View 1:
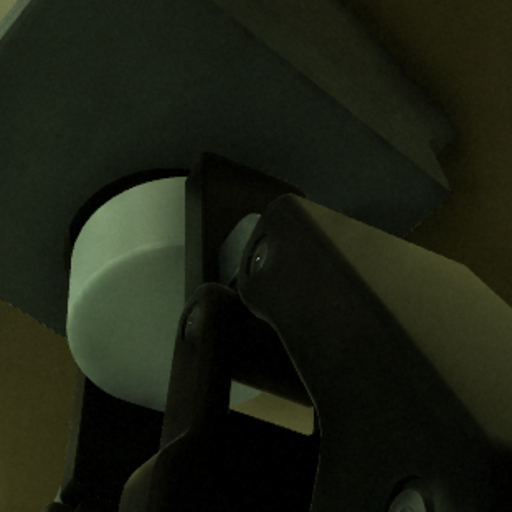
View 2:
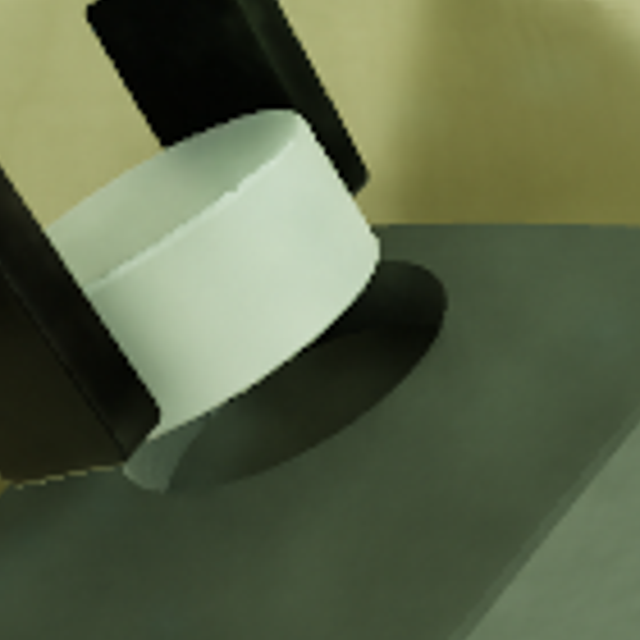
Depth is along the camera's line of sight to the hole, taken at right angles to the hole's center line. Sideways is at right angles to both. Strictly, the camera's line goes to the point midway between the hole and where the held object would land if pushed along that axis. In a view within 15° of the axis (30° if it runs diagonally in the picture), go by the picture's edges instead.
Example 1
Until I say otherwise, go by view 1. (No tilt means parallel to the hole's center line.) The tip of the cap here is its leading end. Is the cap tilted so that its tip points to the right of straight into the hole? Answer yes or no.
no

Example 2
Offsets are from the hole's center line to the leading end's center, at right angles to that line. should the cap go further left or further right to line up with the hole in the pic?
further left

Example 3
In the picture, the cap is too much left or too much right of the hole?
Too much right

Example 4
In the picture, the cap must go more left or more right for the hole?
More left

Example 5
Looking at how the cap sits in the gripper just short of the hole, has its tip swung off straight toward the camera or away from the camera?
Its tip has swung 5° toward the camera.

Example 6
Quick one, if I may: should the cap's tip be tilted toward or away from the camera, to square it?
Away

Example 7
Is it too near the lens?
Yes

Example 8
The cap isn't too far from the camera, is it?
No, it isn't.
